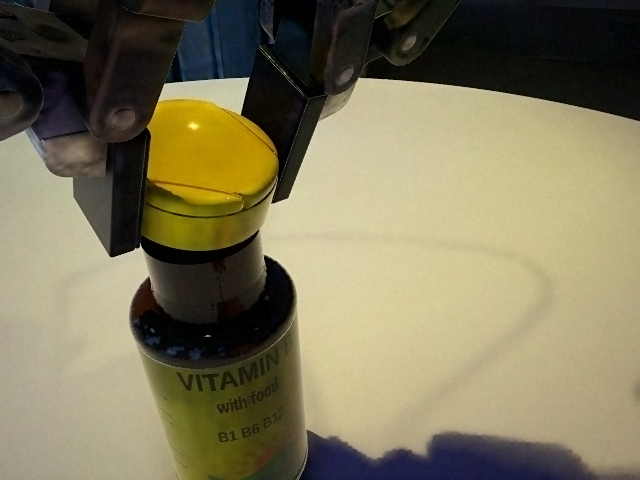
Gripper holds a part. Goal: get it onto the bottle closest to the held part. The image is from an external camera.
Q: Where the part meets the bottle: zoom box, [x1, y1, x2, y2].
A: [70, 110, 320, 360]
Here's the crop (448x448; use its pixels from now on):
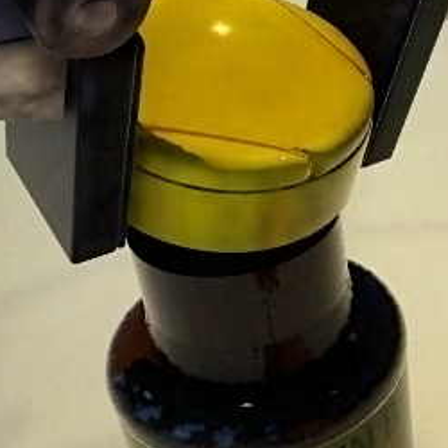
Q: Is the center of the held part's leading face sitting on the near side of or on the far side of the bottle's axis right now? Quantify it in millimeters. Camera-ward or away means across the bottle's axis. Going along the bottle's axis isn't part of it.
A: far side, 0.4 mm
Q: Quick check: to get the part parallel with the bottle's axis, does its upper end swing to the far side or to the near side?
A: far side
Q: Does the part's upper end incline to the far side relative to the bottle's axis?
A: no
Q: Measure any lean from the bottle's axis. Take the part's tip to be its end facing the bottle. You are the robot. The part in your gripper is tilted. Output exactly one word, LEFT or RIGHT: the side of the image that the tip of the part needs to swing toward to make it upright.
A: RIGHT
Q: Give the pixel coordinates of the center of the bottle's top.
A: (234, 213)
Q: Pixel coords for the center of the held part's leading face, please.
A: (224, 152)
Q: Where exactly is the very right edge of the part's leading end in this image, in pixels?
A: (354, 149)
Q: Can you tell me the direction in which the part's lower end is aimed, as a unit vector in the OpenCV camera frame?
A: [-0.23, 0.68, 0.70]
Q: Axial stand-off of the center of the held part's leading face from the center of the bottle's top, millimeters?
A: 10.5 mm
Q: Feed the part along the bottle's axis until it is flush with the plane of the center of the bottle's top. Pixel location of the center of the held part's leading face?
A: (235, 211)
